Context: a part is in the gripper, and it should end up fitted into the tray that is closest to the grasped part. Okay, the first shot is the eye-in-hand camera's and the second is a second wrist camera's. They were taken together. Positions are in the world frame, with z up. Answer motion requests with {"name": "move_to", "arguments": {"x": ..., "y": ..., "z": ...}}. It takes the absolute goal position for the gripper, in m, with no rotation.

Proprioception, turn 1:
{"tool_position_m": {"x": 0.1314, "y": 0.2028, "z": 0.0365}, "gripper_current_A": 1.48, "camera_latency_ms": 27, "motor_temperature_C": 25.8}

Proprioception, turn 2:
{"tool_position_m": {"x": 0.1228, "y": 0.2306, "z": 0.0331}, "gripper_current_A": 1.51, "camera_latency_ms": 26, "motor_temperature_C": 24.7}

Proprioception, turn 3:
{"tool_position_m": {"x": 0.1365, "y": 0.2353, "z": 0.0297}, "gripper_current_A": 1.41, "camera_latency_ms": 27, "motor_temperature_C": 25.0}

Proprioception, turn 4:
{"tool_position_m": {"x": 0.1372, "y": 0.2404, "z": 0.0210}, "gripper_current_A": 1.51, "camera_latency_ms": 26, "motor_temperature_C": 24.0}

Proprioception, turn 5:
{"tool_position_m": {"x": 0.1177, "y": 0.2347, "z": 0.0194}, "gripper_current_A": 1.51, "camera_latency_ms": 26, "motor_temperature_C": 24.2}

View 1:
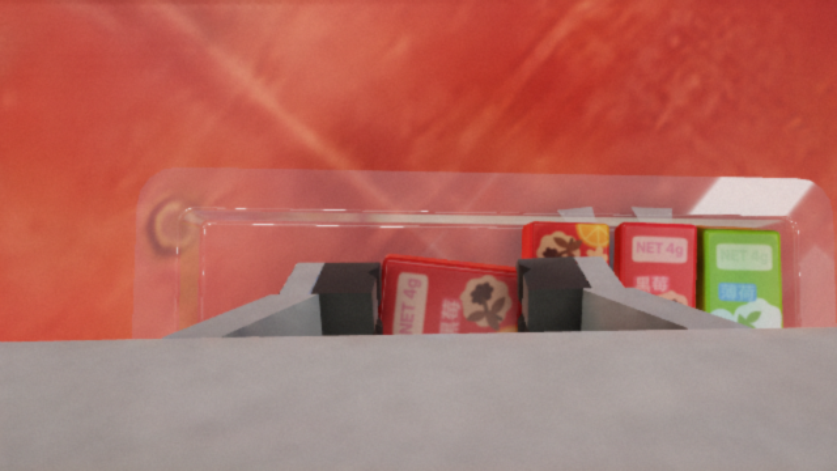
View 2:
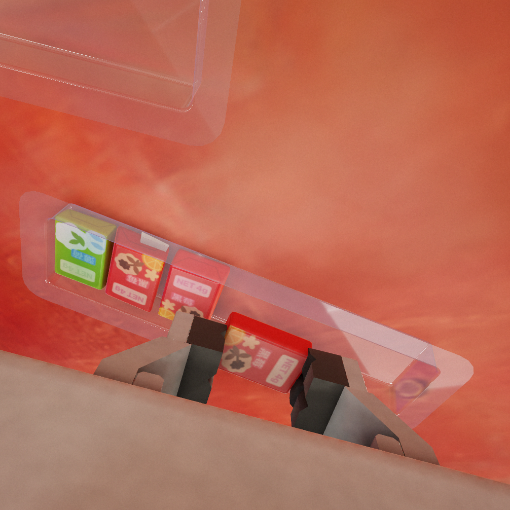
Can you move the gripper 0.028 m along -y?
{"name": "move_to", "arguments": {"x": 0.1177, "y": 0.2067, "z": 0.0194}}
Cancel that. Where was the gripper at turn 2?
{"x": 0.1228, "y": 0.2306, "z": 0.0331}
